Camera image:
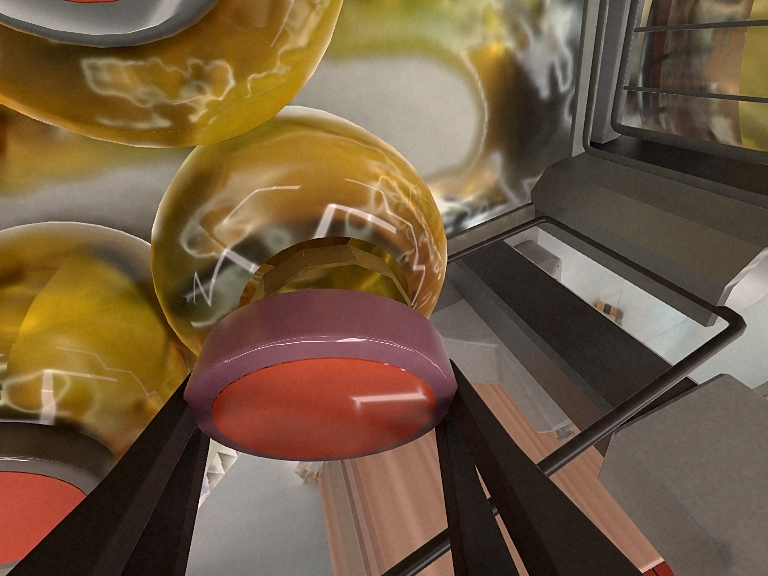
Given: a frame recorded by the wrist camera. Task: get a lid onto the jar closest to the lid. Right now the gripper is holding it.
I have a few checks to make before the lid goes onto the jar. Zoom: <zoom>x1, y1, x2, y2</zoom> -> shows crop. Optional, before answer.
<zoom>70, 156, 490, 576</zoom>
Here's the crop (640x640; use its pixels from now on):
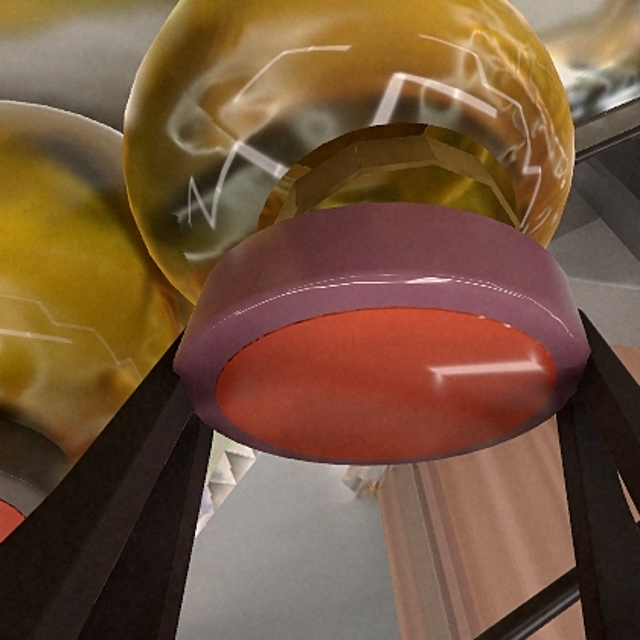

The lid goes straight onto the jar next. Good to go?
Not yet. Tilt the lid's tail end 14 deg right and 8 deg toward the camera, pivoting on its leading end. Move the lid 5.2 mm right and 6.5 mm away from the camera. Then push it straight on.
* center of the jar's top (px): (403, 269)
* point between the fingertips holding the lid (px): (395, 328)
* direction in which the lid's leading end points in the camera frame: [-0.10, -0.70, 0.70]

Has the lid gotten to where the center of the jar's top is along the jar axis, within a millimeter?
no
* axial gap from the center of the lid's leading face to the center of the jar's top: 22.7 mm
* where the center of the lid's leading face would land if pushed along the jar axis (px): (377, 256)
